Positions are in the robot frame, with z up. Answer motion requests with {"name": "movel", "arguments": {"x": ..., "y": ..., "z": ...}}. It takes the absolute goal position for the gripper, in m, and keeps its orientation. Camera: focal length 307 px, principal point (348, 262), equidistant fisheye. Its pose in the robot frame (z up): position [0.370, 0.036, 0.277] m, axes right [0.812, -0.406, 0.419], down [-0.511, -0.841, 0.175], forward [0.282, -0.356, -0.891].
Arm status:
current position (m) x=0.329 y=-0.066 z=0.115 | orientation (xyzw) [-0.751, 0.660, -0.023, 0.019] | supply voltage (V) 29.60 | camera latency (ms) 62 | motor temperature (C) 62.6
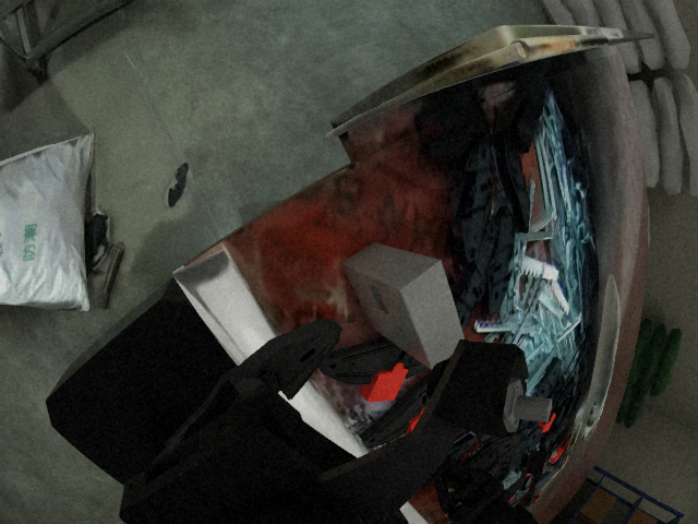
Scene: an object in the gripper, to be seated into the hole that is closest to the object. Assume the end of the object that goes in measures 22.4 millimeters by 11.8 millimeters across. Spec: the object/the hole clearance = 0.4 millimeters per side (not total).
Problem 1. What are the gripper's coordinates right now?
x=0.329 y=-0.066 z=0.115
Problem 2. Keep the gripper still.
{"name": "movel", "arguments": {"x": 0.329, "y": -0.066, "z": 0.115}}
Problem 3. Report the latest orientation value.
[-0.751, 0.660, -0.023, 0.019]
